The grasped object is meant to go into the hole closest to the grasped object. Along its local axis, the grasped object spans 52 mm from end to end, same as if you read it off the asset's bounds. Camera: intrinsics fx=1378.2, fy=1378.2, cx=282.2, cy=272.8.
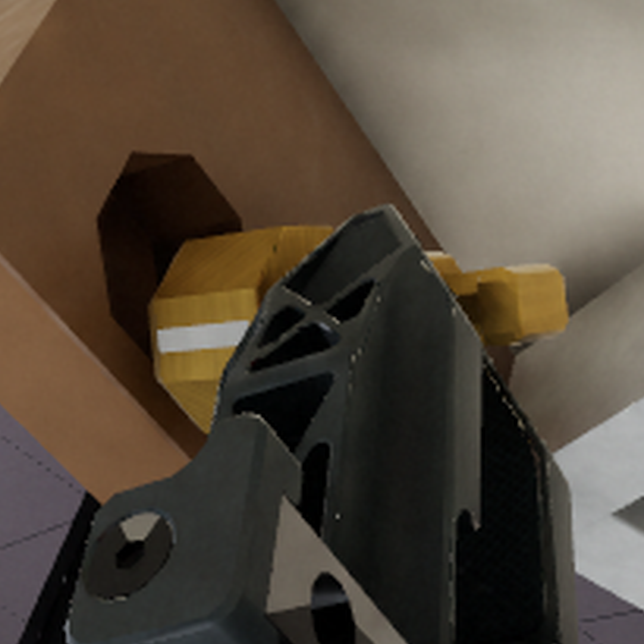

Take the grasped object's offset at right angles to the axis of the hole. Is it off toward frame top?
No
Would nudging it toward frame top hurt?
No
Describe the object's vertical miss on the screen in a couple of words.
Too far down
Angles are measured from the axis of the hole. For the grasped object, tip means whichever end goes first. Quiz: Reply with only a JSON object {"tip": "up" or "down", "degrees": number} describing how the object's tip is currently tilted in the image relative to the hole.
{"tip": "up", "degrees": 4.0}
